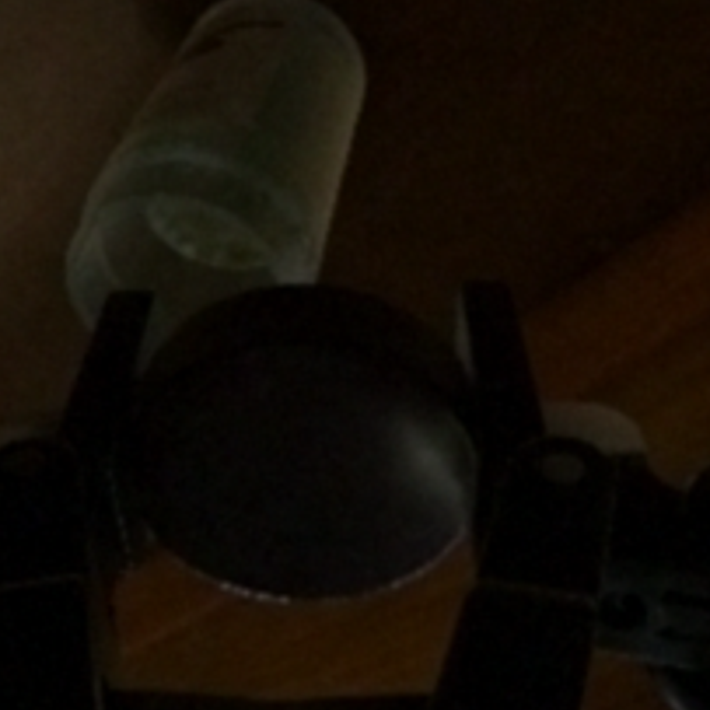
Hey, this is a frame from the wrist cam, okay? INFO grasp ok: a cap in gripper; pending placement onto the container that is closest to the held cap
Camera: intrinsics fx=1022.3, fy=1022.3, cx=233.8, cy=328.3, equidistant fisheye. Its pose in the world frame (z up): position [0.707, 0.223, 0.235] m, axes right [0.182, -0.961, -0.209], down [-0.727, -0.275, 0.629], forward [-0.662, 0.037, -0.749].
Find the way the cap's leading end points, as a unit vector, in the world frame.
[-0.10, 0.10, -0.99]
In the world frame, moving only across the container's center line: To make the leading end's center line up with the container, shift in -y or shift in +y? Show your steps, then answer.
Move right ≈ -23.3 mm, along [-0.04, -1.00, 0.00]
Move away from the camera ≈ 14.0 mm, along [-1.00, 0.04, 0.00]
y: -23.3 × -1.0 + 14.0 × 0.04 = 23.9 mm
So: +y
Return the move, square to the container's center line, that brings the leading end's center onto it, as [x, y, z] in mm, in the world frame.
[-12.9, 23.9, 0.0]
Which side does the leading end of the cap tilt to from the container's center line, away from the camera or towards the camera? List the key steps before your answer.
If it were straight, the cap would be seen about 46° from end-on
It's seen about 41° from end-on
Its back end leans 46 - 41 = 5° towards the camera, so its leading end points away from the camera
So: away
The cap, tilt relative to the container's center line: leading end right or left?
left
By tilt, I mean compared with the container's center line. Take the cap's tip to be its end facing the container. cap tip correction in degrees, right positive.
6
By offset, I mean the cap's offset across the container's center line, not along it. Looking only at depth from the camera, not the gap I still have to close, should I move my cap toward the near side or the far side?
Toward the far side.
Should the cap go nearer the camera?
No
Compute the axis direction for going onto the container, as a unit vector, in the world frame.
[0.00, 0.00, -1.00]
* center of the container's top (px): [177, 295]
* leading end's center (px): [306, 424]
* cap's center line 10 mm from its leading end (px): [303, 477]
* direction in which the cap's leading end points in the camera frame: [0.09, -0.58, 0.81]
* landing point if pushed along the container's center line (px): [339, 275]
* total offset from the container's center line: 27.2 mm
